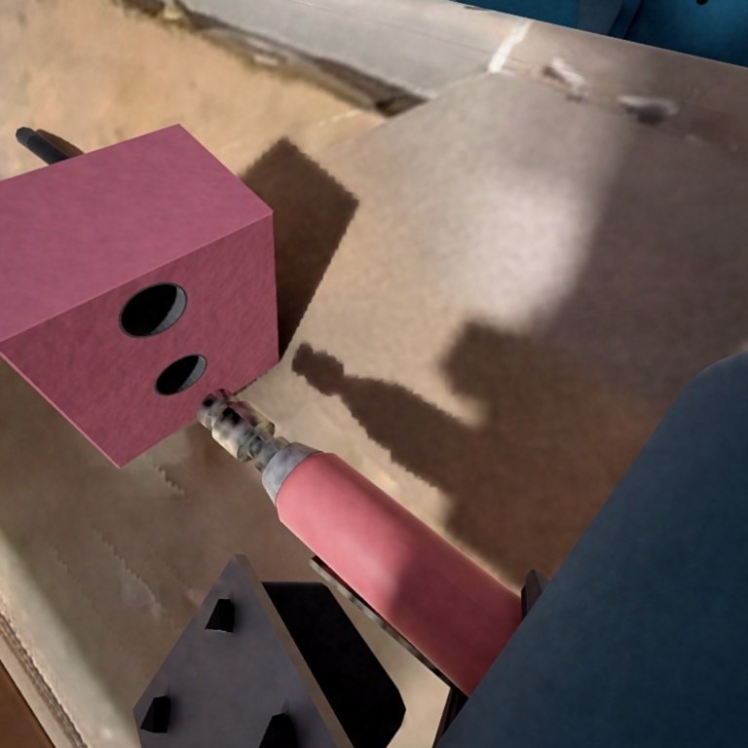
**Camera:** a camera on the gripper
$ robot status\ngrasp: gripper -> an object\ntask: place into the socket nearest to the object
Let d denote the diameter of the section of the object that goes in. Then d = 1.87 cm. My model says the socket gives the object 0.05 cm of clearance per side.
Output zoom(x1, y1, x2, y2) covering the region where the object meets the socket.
zoom(70, 330, 340, 600)
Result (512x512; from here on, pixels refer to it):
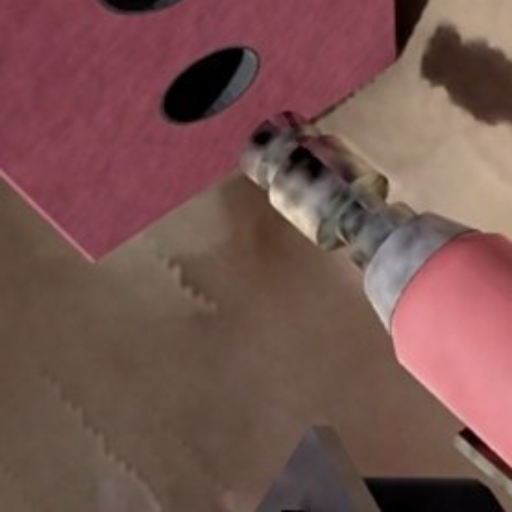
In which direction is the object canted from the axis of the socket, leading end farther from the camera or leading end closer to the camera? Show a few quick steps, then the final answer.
If it were straight, the object would be seen about 64° from end-on
It's seen about 54° from end-on
Its back end leans 64 - 54 = 10° closer to the camera, so its leading end points farther from the camera
Answer: farther
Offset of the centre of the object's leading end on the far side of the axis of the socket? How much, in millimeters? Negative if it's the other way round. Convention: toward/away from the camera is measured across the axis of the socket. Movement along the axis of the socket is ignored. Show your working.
Leading end at [270, 141], socket at [211, 85]
Gap along the axis ≈ 17.2 mm
Pushed straight in, it lands at [219, 80]
Its miss has a component of 0.7 px farther from the camera
Scale that way ≈ 2.66 px/mm
Offset = 0.7 / 2.66 = 0.3 mm
Answer: 0.3
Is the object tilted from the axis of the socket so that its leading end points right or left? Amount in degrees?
7° left
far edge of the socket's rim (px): [228, 104]
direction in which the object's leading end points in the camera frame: [-0.77, -0.51, 0.38]
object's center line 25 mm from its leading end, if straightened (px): [350, 234]
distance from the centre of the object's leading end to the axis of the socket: 1.7 mm
